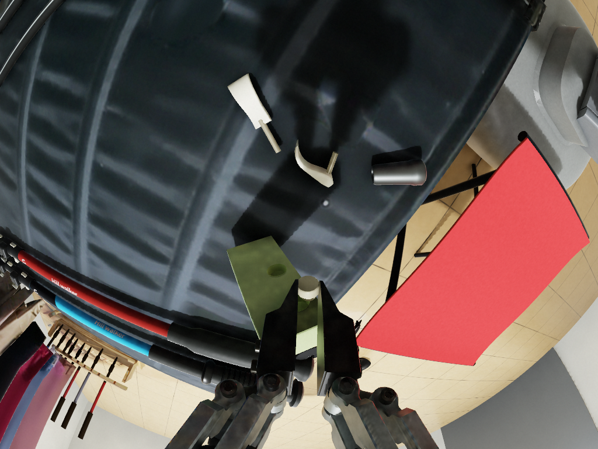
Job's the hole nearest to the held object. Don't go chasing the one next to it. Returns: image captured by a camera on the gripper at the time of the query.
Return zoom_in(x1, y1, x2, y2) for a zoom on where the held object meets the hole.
zoom_in(270, 250, 370, 350)
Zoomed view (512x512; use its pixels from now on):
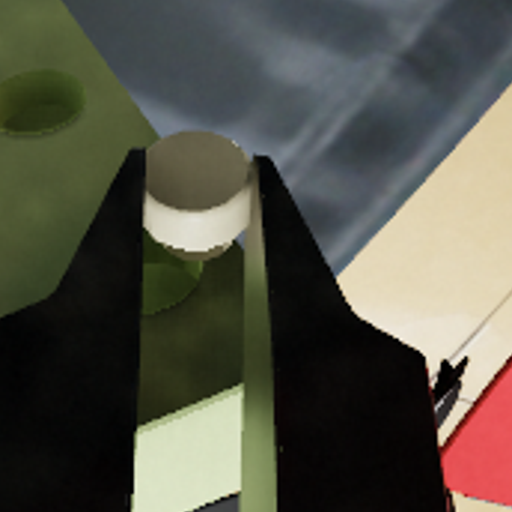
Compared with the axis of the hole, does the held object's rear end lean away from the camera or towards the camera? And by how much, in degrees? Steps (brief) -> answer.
Leading end at x=196, y=231
10 mm back along its center line: x=194, y=169
If it were straight, that would be at x=187, y=160
The difference has a component of 9.8 px towards the camera
At about 6.61 px/mm, that's 9.8 / 6.61 = 1.5 mm
Its rear end leans asin(1.5 / 10) = 9° that way, so its leading end points away from the camera
Answer: 9° towards
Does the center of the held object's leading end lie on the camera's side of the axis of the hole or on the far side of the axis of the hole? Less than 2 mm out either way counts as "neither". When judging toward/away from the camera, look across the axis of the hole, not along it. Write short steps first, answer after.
Leading end at x=196, y=231, hole at x=140, y=269
Gap along the axis ≈ 5.6 mm
Pushed straight in, it lands at x=201, y=267
Its miss has a component of 7.9 px towards the camera
Scale that way ≈ 6.57 px/mm
Offset = 7.9 / 6.57 = 1.2 mm
Answer: neither
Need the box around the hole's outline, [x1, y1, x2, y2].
[79, 226, 202, 314]
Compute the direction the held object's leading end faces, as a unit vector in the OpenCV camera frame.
[0.06, 0.80, 0.60]
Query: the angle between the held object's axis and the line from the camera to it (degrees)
37
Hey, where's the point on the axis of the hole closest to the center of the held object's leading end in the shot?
x=134, y=232
